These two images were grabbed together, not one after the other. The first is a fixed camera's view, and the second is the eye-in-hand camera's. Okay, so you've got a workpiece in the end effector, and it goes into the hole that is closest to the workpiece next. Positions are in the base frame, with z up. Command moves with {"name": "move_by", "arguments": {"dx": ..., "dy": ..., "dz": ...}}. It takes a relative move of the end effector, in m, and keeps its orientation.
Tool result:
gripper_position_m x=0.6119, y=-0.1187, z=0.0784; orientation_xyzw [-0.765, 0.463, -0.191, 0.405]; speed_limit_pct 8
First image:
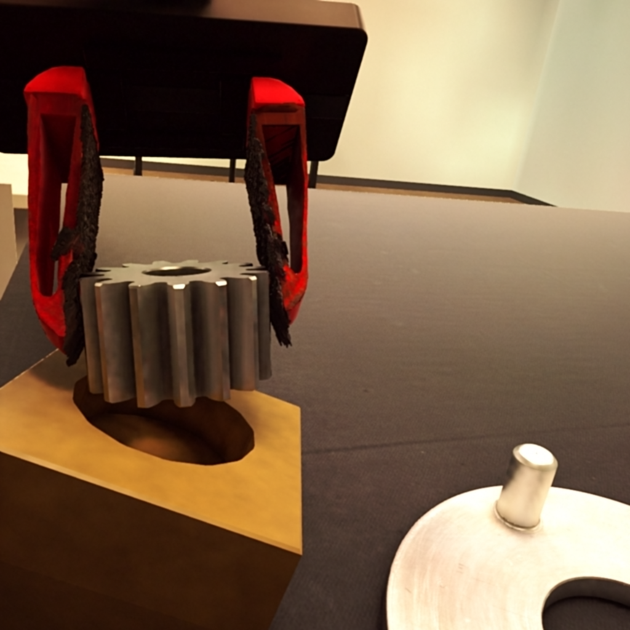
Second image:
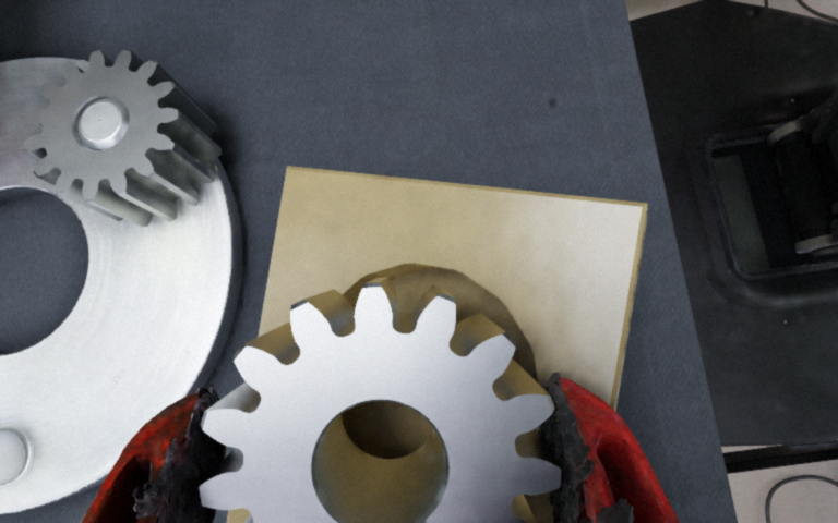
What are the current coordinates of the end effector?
x=0.6119, y=-0.1187, z=0.0784

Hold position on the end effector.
{"name": "move_by", "arguments": {"dx": 0.0000, "dy": 0.0000, "dz": 0.0000}}
